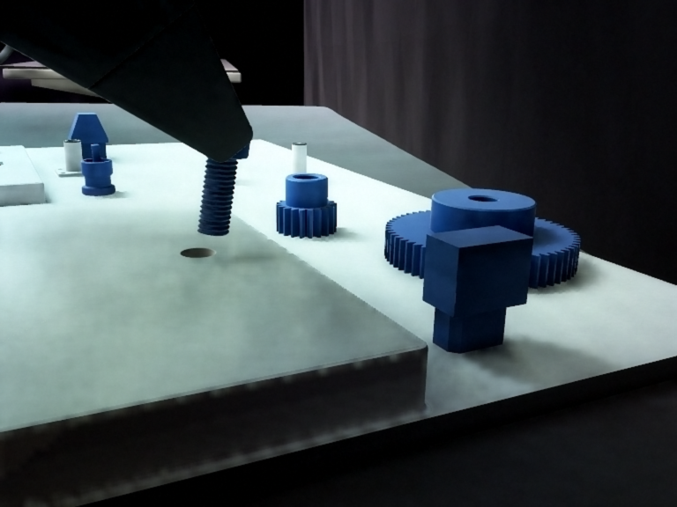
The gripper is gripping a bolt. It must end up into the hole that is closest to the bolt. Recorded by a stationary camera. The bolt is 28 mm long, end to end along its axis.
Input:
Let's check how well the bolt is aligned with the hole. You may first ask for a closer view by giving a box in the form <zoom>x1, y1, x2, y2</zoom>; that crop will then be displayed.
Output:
<zoom>130, 130, 270, 270</zoom>
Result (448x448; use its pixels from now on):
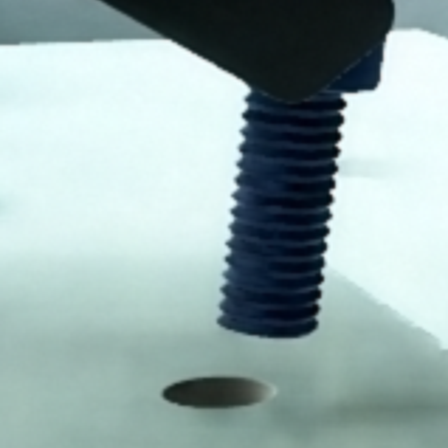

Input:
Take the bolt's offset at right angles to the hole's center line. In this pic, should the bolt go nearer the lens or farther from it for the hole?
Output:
Farther

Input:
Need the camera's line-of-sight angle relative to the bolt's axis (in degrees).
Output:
75.2°

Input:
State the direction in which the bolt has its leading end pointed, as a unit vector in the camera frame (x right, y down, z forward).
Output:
[-0.17, 0.95, 0.26]

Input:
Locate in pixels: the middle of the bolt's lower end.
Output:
[266, 325]

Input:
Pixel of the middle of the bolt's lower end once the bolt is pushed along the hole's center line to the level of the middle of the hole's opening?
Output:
[268, 398]

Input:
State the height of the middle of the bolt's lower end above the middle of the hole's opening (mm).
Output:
6.1 mm

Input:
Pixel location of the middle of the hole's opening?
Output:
[219, 391]

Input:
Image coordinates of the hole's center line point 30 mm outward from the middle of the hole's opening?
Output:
[207, 24]

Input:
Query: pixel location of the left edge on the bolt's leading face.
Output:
[215, 319]

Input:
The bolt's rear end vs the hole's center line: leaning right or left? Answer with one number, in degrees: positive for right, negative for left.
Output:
8.3

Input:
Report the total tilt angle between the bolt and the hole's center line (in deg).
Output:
8.3°
